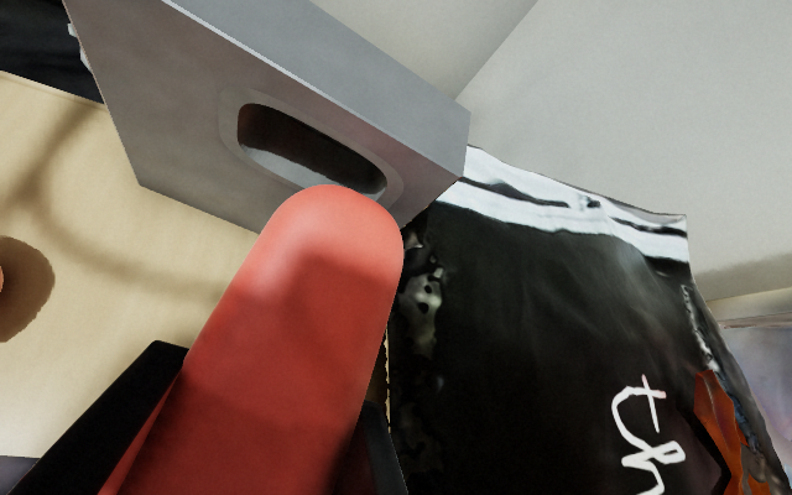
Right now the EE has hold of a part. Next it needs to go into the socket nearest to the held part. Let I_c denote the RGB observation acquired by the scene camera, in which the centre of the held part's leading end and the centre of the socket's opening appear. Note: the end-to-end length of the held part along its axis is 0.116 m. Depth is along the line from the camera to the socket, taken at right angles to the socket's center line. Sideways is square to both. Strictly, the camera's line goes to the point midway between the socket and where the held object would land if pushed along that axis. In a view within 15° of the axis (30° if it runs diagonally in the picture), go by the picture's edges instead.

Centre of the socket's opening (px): [313, 164]
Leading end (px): [358, 199]
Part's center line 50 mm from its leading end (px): [274, 391]
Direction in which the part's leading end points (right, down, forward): [0.35, -0.91, 0.24]
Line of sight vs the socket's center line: 50.8°
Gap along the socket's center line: 3.8 mm
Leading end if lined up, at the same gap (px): [308, 175]
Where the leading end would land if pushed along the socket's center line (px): [362, 188]
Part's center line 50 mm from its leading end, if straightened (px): [286, 408]
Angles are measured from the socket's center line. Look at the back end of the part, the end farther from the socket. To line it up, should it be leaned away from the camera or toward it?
Toward it
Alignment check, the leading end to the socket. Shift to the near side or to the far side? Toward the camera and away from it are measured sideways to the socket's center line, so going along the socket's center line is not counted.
Near side
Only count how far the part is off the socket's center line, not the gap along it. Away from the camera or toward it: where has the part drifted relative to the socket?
Away from it
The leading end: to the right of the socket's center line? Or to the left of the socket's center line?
Right
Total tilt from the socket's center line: 17.9°
